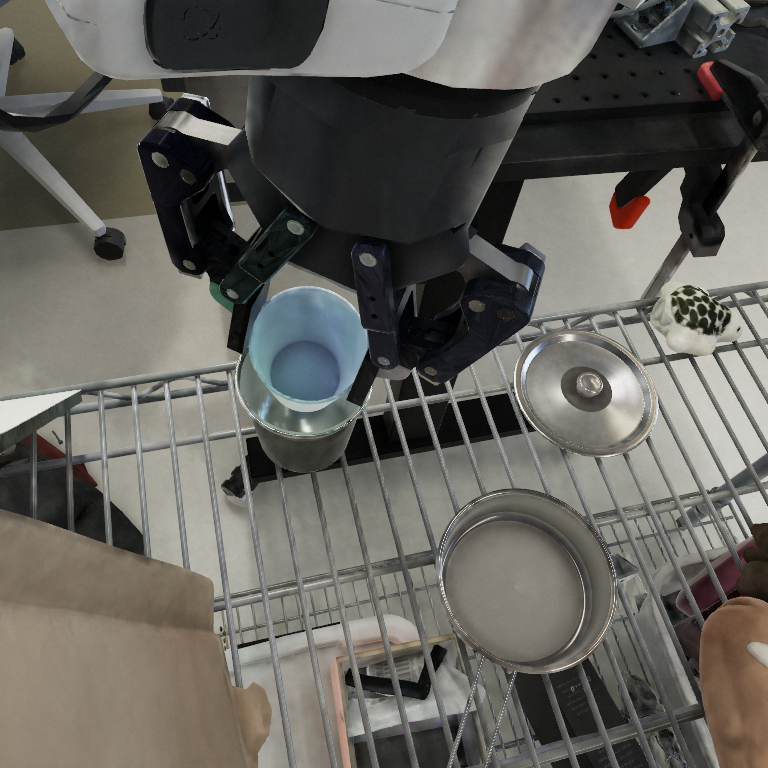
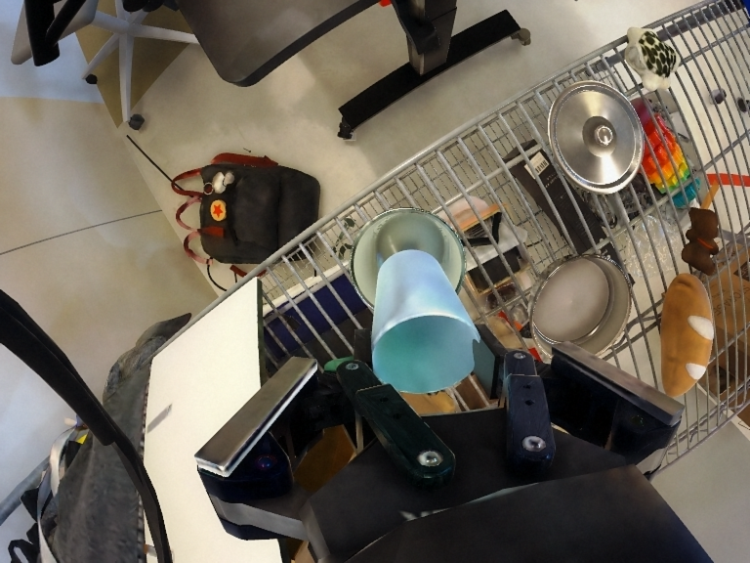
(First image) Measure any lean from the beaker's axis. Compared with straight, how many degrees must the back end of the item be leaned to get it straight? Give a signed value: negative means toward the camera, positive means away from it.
+18°
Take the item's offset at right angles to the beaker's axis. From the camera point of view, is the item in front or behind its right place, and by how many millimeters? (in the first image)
In front, 4.9 mm
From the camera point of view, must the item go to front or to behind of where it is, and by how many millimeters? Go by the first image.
To behind, 4.9 mm
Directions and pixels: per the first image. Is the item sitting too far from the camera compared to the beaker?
No
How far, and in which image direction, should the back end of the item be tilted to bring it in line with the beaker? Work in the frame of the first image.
2° to the left
